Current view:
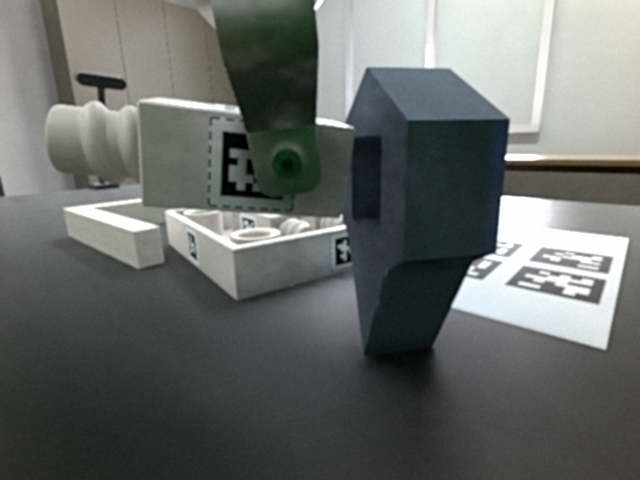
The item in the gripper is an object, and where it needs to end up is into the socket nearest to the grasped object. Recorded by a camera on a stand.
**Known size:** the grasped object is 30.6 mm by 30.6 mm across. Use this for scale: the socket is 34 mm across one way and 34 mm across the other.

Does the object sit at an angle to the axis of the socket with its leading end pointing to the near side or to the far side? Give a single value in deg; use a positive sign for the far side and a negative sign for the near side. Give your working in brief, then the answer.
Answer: Leading end at [336, 166]
50 mm back along its center line: [191, 152]
If it were straight, that would be at [192, 172]
The difference has a component of 0.9 px to the near side
At about 0.46 px/mm, that's 0.9 / 0.46 = 2.0 mm
Its back end leans asin(2.0 / 50) = 2° that way, so its leading end points to the far side
Answer: 2

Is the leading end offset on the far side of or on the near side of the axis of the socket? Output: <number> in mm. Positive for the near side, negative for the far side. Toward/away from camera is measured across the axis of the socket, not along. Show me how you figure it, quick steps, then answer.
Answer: Leading end at [336, 166], socket at [364, 182]
Gap along the axis ≈ 10.6 mm
Pushed straight in, it lands at [365, 165]
Its miss has a component of 0.7 px to the near side
Scale that way ≈ 0.86 px/mm
Offset = 0.7 / 0.86 = 0.8 mm
Answer: 0.8

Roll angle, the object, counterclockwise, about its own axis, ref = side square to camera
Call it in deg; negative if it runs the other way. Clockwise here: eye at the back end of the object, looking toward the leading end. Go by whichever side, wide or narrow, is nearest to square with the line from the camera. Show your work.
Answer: Across its leading end, its midline runs from [330, 206] to [343, 123]
Square to the camera, that would run from [332, 208] to [341, 123]
So it's rolled about 10° clockwise
Answer: -10

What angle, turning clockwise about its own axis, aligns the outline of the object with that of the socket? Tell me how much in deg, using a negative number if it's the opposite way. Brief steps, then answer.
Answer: Across its leading end, its midline runs from [330, 206] to [343, 123]
Matched to the socket, that would run from [332, 207] to [341, 123]
So it's rolled about 8° clockwise
Answer: -8
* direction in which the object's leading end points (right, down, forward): [0.97, 0.05, 0.25]
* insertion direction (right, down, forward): [0.98, -0.07, 0.19]
